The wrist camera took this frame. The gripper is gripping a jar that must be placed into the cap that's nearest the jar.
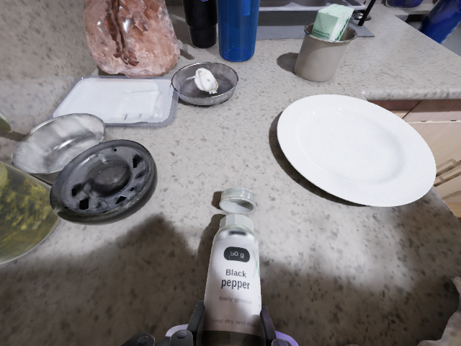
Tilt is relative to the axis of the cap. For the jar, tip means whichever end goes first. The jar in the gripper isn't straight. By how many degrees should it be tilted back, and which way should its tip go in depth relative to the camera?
13°, tip toward the camera

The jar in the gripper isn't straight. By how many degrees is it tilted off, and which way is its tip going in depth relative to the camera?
13°, tip away from the camera

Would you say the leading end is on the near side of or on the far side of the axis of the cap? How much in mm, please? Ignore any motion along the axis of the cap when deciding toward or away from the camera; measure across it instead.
Can't tell exactly from this view: somewhere between 5.0 mm to the near side and 7.0 mm to the far side. I'd look again from closer, or from another side.

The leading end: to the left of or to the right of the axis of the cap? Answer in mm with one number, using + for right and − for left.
+0.4

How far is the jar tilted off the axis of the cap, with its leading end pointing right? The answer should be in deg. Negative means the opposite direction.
-1

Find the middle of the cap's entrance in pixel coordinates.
(237, 206)

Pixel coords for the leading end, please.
(236, 224)

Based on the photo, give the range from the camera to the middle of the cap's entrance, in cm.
20.2 cm

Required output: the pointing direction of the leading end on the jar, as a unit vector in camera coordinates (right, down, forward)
[0.07, -0.65, 0.76]

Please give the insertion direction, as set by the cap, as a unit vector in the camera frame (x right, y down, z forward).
[0.08, -0.81, 0.58]

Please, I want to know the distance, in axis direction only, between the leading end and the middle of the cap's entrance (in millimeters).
20.8 mm

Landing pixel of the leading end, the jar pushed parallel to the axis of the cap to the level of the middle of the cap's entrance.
(237, 206)

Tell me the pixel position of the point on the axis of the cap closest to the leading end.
(236, 224)
